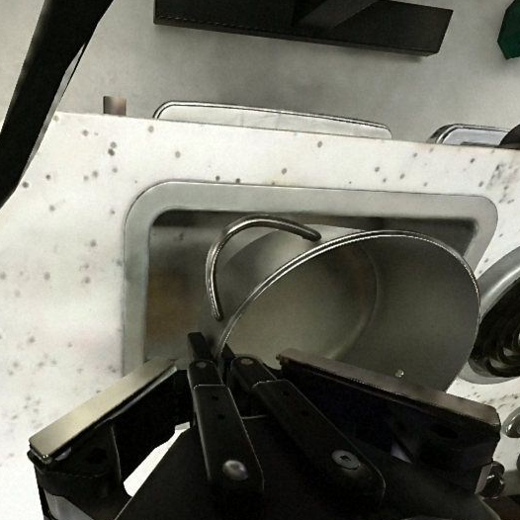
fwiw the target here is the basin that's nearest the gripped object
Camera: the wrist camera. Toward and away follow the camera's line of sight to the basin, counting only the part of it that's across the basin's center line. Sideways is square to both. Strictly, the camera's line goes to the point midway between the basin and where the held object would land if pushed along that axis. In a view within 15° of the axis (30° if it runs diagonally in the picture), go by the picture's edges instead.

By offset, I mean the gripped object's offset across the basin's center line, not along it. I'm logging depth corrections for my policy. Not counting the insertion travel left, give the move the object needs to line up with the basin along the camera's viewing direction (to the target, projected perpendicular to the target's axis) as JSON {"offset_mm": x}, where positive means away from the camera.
{"offset_mm": 28.7}
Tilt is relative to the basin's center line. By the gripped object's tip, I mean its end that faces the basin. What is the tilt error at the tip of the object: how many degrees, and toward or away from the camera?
3° away from the camera
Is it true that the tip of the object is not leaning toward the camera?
Yes
